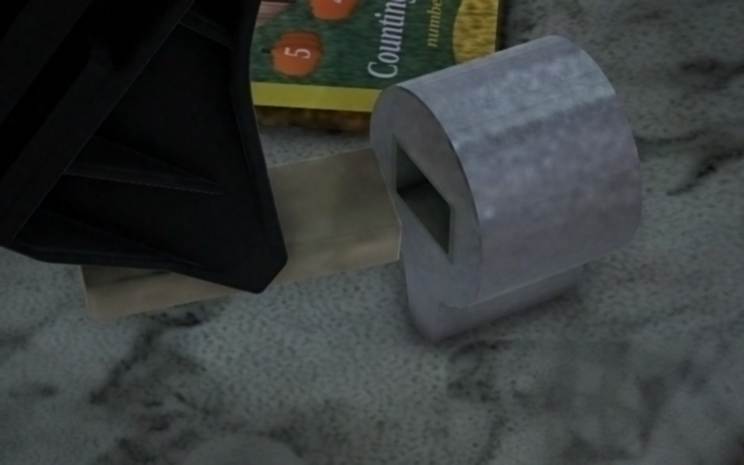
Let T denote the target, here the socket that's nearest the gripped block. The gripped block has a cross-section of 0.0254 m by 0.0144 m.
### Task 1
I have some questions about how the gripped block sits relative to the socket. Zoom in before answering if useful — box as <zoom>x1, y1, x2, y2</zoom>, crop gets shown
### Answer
<zoom>240, 60, 490, 310</zoom>
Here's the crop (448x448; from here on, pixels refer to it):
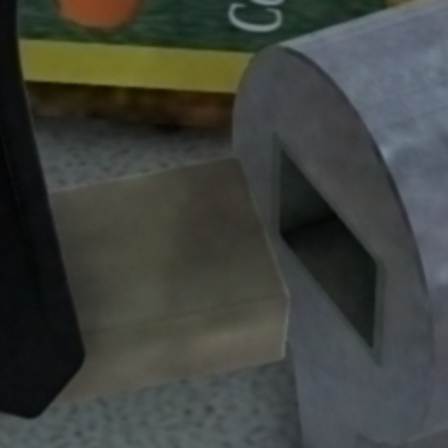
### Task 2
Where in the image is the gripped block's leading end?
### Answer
(262, 256)
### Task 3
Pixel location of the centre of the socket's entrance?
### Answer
(326, 248)
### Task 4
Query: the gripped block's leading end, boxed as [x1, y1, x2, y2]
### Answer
[234, 152, 291, 361]
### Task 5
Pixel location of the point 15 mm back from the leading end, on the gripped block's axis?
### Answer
(155, 277)
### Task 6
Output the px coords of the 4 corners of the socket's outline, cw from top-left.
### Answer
(280, 146), (377, 262), (373, 351), (279, 234)
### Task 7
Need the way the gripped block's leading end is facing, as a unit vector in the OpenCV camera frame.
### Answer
[0.96, -0.19, 0.20]
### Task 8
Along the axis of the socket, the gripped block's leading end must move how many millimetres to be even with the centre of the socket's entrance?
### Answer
9.7 mm
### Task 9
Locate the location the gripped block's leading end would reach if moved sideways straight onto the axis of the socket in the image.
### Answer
(263, 269)
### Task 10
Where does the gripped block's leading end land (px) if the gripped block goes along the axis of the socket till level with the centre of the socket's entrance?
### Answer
(325, 235)
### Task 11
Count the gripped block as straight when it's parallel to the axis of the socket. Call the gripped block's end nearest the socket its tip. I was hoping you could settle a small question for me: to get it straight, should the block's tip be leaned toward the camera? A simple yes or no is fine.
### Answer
No
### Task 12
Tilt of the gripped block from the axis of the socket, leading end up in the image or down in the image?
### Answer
down
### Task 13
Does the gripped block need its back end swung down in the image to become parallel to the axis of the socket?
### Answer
yes
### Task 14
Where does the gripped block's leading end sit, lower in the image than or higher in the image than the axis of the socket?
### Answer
higher
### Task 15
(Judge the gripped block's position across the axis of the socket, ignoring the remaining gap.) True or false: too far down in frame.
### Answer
False
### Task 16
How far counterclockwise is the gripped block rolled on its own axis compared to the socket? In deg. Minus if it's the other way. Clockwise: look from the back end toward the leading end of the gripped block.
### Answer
-11
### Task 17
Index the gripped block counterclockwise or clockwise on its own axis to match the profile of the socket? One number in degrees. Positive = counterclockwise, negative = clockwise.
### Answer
11
